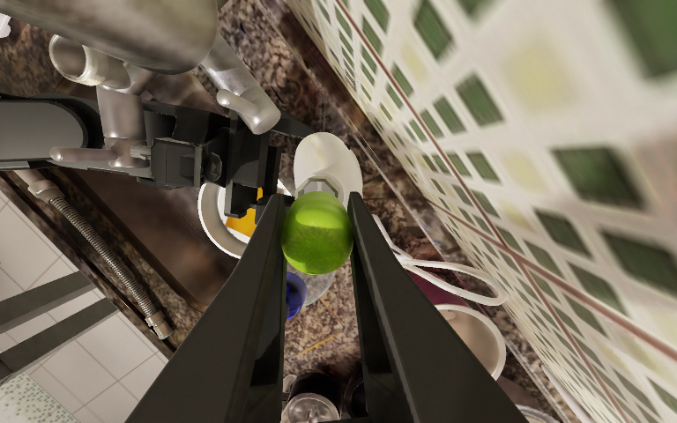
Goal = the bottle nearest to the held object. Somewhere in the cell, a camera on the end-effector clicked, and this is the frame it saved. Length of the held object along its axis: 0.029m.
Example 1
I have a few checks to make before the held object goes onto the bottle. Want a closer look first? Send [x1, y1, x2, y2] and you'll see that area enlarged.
[250, 150, 380, 280]
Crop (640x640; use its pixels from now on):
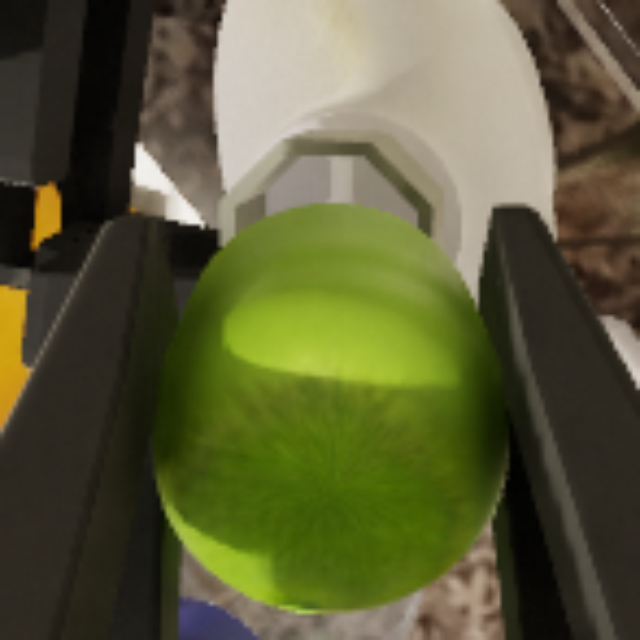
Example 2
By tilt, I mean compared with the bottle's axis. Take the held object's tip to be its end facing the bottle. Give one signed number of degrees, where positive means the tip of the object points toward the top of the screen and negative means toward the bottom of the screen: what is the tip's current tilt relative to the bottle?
4
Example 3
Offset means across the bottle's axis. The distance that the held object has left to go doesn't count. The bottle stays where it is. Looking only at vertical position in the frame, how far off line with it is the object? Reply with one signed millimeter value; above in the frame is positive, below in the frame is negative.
-8 mm
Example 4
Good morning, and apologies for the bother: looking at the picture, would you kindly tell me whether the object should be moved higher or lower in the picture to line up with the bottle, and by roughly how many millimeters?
Higher, by 8 mm
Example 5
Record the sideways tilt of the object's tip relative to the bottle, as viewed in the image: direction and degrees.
Left, 11°
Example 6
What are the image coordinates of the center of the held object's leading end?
[332, 345]
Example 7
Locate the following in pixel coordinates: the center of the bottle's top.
[325, 247]
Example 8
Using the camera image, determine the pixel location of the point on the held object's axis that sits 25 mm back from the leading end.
[333, 464]
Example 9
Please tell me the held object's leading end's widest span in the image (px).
296 px
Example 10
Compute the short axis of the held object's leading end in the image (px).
276 px
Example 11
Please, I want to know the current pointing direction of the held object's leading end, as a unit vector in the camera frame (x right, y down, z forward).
[-0.09, -0.29, 0.95]
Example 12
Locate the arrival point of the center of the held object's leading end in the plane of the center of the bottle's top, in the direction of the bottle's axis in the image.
[341, 331]
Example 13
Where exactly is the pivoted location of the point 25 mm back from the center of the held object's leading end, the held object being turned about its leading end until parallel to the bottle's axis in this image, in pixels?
[265, 439]
